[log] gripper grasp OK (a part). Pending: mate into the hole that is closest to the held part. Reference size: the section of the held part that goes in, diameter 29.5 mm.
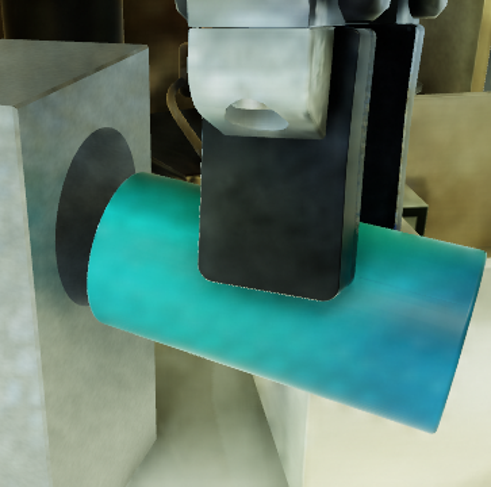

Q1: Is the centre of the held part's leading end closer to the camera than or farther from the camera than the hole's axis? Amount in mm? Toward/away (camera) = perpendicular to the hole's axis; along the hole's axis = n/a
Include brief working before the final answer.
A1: Leading end at [125, 248], hole at [100, 217]
Gap along the axis ≈ 7.6 mm
Pushed straight in, it lands at [88, 242]
Its miss has a component of 7.2 px closer to the camera
Scale that way ≈ 2.23 px/mm
Offset = 7.2 / 2.23 = 3.2 mm
So: closer, 3.2 mm
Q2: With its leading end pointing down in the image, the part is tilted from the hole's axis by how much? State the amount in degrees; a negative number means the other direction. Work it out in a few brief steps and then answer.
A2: Leading end at [125, 248]
50 mm back along its center line: [402, 327]
If it were straight, that would be at [409, 295]
The difference has a component of 32.7 px down in the image
At about 6.27 px/mm, that's 32.7 / 6.27 = 5.2 mm
Its tail end leans asin(5.2 / 50) = 6° that way, so its leading end points up in the image
So: -6
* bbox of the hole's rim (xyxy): [55, 127, 136, 306]
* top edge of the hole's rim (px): [114, 128]
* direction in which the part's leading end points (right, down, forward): [-0.87, -0.25, 0.42]
